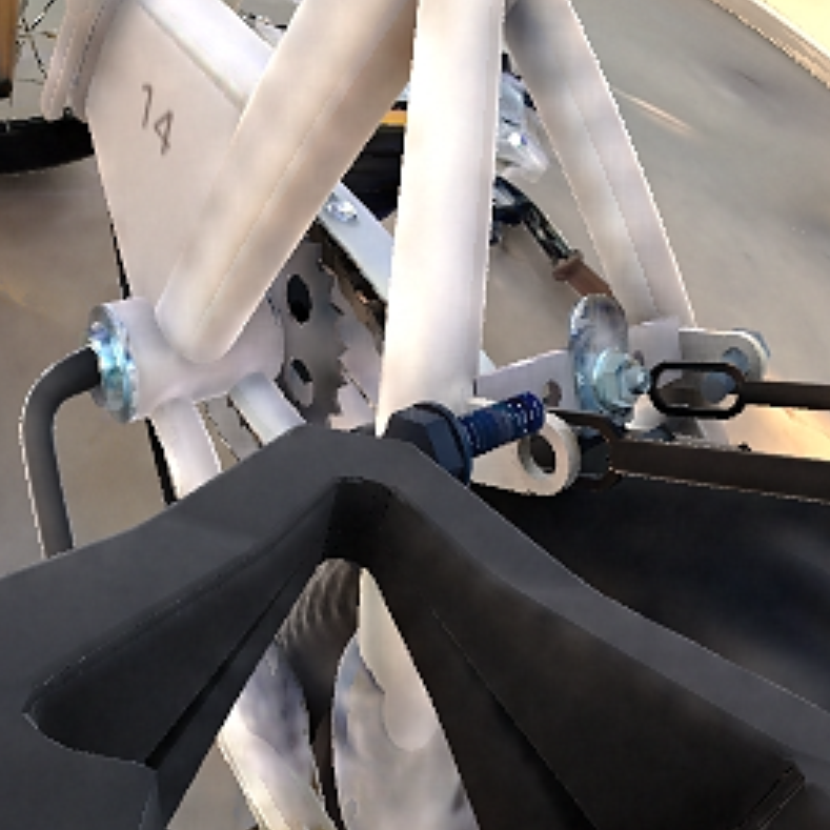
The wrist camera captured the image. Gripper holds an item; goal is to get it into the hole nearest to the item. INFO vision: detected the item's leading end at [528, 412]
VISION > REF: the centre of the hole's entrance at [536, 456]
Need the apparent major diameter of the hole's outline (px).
49 px
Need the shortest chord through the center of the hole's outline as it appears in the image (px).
35 px
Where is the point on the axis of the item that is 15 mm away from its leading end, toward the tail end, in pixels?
[449, 443]
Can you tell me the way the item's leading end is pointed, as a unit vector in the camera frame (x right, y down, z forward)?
[0.77, -0.28, 0.57]
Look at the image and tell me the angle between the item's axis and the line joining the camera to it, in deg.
43.4°
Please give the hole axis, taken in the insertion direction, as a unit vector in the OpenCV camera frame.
[0.77, -0.27, 0.58]
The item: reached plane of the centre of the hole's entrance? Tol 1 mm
no
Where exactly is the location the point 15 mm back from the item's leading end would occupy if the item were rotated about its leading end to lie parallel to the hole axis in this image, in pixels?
[450, 442]
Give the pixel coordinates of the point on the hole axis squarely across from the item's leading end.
[513, 467]
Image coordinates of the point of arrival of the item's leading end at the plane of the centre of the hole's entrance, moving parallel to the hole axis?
[552, 403]
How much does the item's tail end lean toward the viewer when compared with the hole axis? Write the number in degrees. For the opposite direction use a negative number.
-1.1
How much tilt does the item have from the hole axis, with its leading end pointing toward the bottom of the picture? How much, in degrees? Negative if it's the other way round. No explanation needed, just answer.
-0.3
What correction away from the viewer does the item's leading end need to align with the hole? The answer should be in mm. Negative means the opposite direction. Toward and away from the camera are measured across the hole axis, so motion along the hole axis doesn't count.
7
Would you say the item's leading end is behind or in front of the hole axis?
in front
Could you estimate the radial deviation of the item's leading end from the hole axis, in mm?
9 mm
